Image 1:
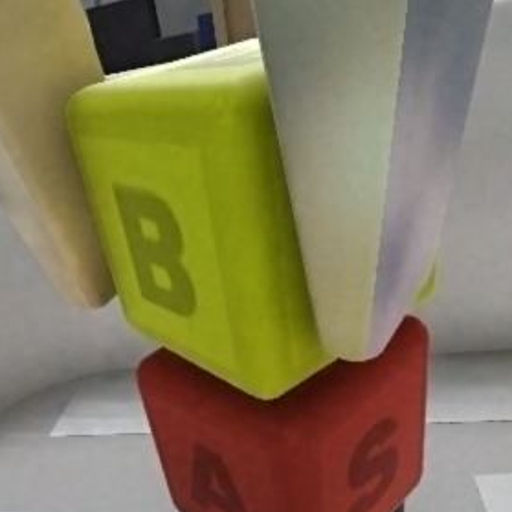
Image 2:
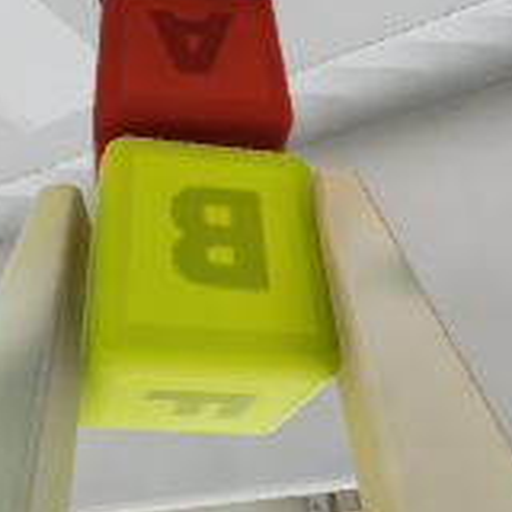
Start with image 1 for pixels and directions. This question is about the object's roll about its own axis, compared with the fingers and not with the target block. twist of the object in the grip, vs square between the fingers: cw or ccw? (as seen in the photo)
cw

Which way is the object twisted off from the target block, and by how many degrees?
Clockwise, 6°

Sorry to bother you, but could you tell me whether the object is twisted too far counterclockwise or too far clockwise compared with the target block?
Clockwise

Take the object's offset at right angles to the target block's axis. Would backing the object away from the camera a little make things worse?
Yes
